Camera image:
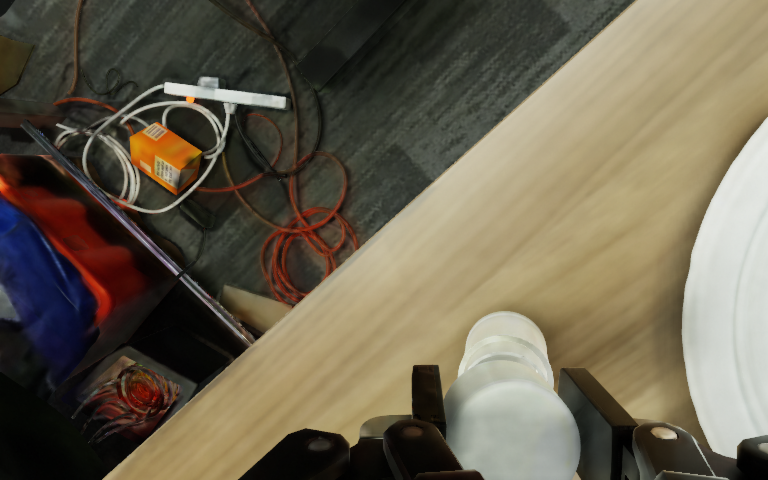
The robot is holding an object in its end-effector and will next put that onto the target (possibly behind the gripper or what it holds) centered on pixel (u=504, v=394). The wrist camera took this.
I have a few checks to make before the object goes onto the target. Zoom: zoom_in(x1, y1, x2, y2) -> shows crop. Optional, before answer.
zoom_in(340, 170, 650, 480)
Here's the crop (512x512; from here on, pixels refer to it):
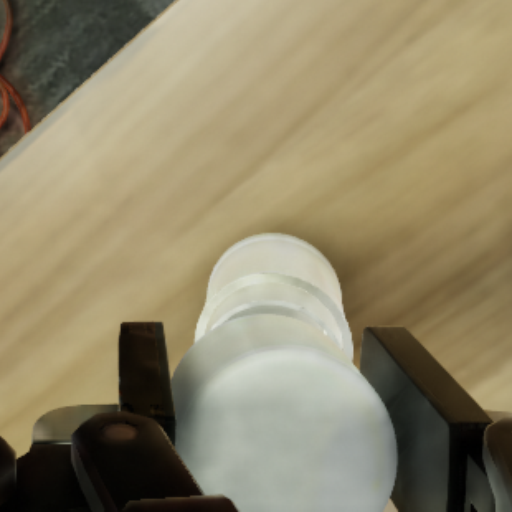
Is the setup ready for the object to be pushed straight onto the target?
No. Tilt the object's rear end 11 degrees left and 5 degrees away from the camera, pivoting on its leading end. Move the object 1.4 mm right and 8.5 mm away from the camera. Then push it straight on.
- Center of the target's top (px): [272, 371]
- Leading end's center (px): [264, 412]
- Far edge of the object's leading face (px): [264, 509]
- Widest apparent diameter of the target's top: 150 px
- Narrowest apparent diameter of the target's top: 138 px
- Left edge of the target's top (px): [197, 366]
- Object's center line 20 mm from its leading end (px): [289, 461]
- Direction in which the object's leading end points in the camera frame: [0.01, -0.05, 1.00]
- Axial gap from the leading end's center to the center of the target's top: 37.4 mm
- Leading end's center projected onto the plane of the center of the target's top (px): [265, 330]
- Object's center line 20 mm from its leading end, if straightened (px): [262, 472]
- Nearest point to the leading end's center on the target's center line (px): [272, 461]
